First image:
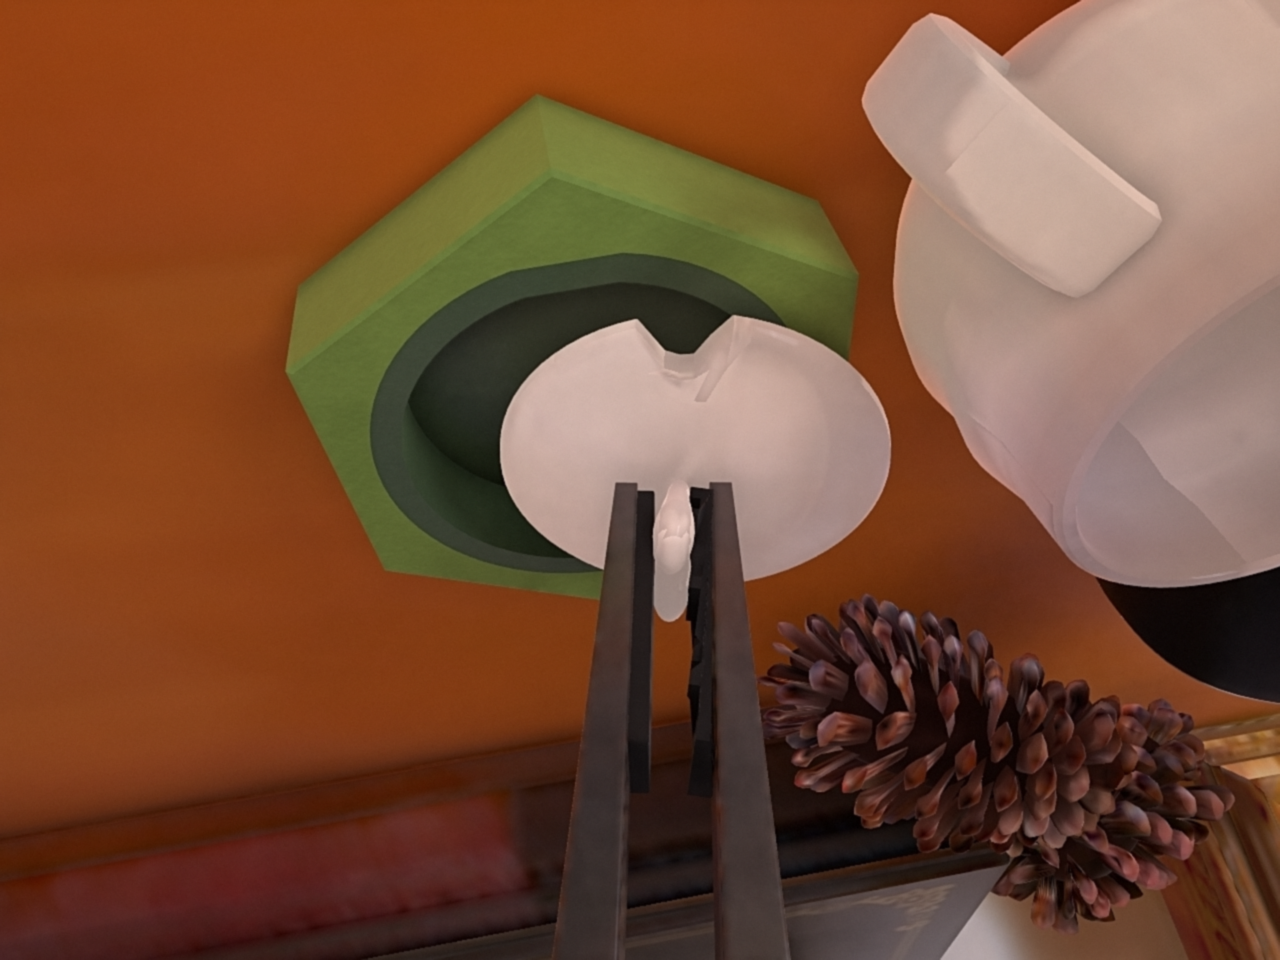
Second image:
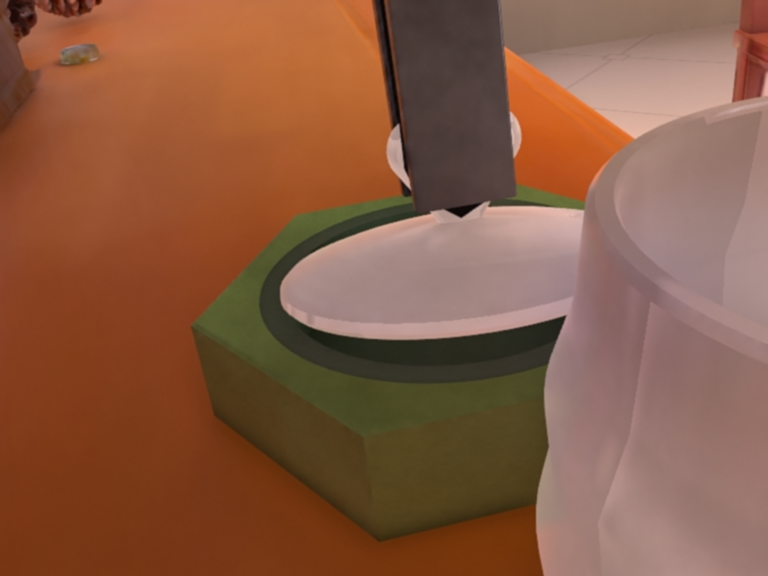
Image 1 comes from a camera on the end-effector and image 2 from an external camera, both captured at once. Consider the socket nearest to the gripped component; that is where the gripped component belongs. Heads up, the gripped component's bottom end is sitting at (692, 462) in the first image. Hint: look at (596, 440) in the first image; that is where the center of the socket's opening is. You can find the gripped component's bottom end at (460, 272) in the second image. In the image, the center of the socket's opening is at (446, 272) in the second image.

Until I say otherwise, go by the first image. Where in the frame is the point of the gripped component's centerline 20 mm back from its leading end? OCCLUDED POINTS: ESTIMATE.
(692, 543)

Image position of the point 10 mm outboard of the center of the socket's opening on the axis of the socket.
(603, 476)

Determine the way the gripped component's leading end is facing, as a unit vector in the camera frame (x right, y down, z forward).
[0.04, -0.75, 0.66]

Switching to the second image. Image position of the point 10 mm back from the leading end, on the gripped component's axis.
(454, 225)

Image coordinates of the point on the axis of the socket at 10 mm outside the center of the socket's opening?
(443, 233)

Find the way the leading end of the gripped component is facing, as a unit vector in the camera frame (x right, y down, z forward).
[0.15, 0.94, 0.29]

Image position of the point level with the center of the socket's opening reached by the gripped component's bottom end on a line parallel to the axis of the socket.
(463, 309)

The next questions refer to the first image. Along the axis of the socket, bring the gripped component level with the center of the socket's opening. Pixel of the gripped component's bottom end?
(683, 429)

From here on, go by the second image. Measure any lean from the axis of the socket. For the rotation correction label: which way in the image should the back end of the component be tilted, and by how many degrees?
Right, 3°

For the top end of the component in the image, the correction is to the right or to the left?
right

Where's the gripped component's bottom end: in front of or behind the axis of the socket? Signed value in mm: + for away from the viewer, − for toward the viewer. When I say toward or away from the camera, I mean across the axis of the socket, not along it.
-18

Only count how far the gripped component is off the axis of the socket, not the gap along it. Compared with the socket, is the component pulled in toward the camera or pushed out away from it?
Pulled in

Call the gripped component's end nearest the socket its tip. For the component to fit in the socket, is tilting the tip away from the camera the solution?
Yes

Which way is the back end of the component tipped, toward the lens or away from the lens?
Away from the lens

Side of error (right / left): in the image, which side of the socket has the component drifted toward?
Right

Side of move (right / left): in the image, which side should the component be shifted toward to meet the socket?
Left

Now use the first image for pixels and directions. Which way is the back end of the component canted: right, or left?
It's canted left.
